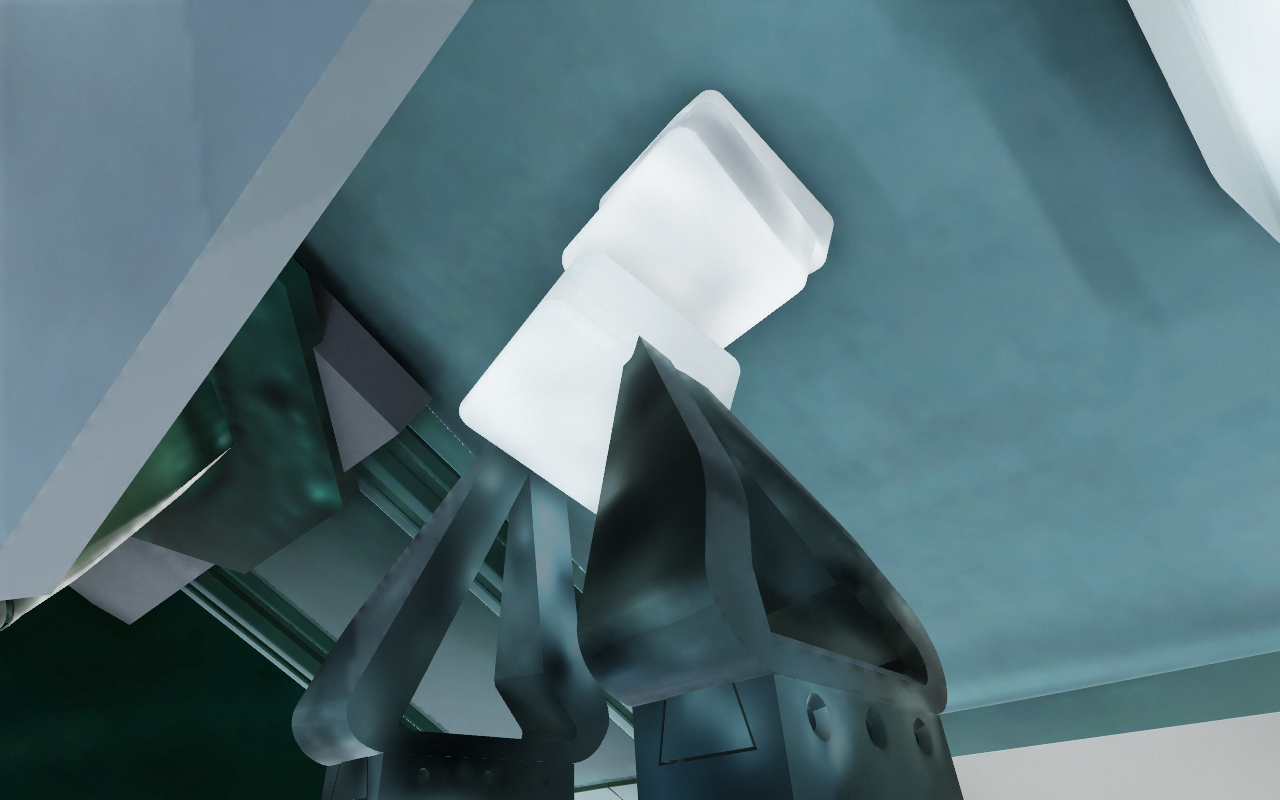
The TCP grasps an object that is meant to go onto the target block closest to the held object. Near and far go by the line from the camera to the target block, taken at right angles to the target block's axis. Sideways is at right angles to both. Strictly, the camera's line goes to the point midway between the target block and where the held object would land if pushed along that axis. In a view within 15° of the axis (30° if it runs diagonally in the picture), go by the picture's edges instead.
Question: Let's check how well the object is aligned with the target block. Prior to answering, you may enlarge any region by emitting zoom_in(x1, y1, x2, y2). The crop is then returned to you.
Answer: zoom_in(240, 0, 950, 710)
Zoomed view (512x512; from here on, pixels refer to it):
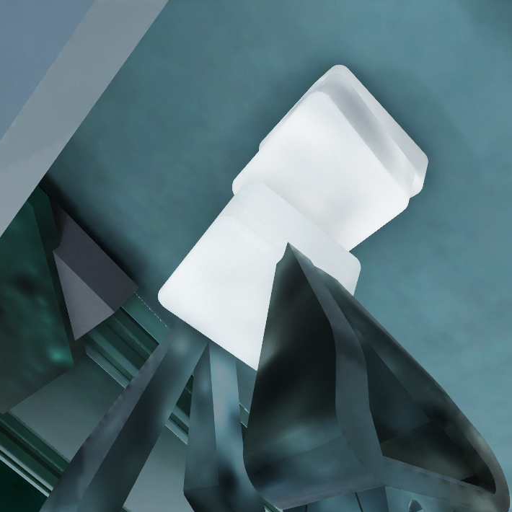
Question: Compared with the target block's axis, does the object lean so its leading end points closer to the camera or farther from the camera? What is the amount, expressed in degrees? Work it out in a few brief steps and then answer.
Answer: If it were straight, the object would be seen about 37° from end-on
It's seen about 39° from end-on
Its back end leans 39 - 37 = 2° farther from the camera, so its leading end points closer to the camera
Final answer: closer, 2 deg
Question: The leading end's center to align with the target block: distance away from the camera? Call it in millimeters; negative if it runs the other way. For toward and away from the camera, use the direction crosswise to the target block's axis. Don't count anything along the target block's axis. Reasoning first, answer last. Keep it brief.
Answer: Leading end at (270, 261), target block at (315, 194)
Gap along the axis ≈ 7.0 mm
Pushed straight on, it lands at (278, 249)
Its miss has a component of 67.0 px farther from the camera
Scale that way ≈ 2.91 px/mm
Offset = 67.0 / 2.91 = 23.0 mm
Final answer: -23.0
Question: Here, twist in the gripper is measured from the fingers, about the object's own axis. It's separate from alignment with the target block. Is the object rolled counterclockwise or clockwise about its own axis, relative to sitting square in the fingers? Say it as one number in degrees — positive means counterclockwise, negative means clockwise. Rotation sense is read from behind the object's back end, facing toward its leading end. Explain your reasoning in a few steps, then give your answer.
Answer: Across its leading end, its midline runs from (215, 218) to (323, 302)
Square in the fingers, that would run from (222, 210) to (314, 308)
So it's rolled about 11° counterclockwise
Final answer: 11
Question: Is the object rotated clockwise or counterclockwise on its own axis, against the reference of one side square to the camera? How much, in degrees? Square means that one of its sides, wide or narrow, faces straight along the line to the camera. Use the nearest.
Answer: clockwise, 12 deg
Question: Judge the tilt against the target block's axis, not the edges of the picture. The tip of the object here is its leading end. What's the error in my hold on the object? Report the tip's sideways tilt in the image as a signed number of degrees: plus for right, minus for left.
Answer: -2°
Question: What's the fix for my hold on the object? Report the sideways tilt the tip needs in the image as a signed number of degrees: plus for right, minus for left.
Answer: 2°
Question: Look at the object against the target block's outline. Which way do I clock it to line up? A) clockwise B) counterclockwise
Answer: A
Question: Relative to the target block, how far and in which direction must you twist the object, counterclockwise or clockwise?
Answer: Twist it 6° clockwise.
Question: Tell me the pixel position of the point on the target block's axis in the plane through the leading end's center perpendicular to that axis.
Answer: (308, 204)
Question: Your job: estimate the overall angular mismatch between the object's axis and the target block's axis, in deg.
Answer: 3 deg
